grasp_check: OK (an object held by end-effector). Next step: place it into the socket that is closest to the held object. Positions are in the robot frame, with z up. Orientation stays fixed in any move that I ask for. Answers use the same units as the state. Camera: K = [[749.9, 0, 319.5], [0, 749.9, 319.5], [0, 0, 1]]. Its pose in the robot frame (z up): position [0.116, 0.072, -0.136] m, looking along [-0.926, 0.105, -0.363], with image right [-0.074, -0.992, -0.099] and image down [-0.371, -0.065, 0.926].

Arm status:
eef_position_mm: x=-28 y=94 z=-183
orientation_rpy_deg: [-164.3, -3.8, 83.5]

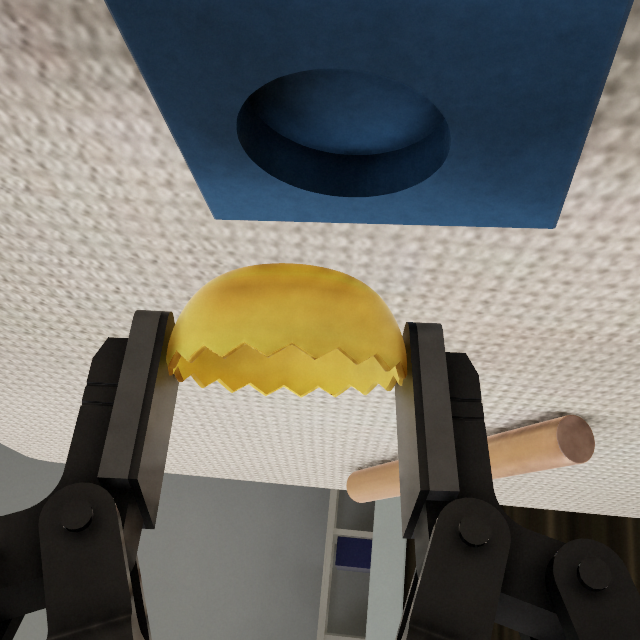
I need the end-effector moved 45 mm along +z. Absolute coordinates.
x=-28 y=94 z=-138
